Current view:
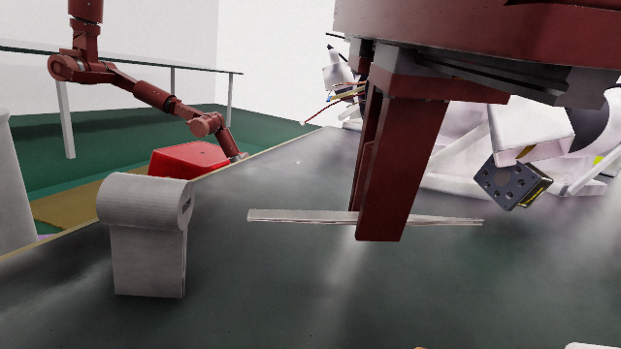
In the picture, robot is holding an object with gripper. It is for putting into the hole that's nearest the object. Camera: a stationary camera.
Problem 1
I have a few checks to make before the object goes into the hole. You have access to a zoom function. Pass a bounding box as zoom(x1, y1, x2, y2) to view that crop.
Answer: zoom(140, 150, 320, 330)
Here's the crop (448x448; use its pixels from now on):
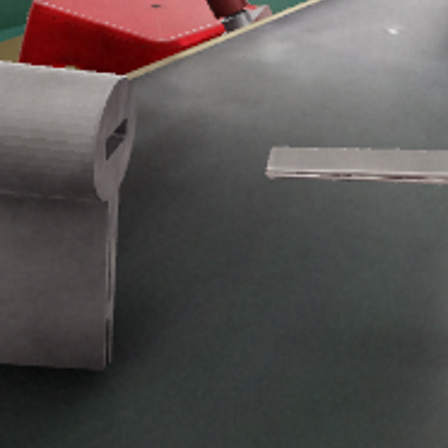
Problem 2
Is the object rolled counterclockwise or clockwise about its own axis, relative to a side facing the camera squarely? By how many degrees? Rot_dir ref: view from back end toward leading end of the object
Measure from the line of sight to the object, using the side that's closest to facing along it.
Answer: 33 degrees counterclockwise
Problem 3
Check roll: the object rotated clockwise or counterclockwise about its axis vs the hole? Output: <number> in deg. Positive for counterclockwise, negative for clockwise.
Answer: 8
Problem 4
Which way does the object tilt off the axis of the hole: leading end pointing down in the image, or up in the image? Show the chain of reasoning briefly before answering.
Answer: Leading end at (269, 161)
30 mm back along its center line: (419, 167)
If it were straight, that would be at (418, 177)
The difference has a component of 10.2 px up in the image
At about 5.01 px/mm, that's 10.2 / 5.01 = 2.0 mm
Its back end leans asin(2.0 / 30) = 4° that way, so its leading end points down in the image
So: down
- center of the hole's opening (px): (116, 138)
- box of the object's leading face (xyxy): [266, 146, 271, 178]
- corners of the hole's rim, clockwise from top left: (125, 118), (125, 136), (106, 159), (107, 140)
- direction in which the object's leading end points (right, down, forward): [-0.99, -0.05, -0.10]
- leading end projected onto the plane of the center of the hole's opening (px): (117, 146)
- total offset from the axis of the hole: 2.0 mm
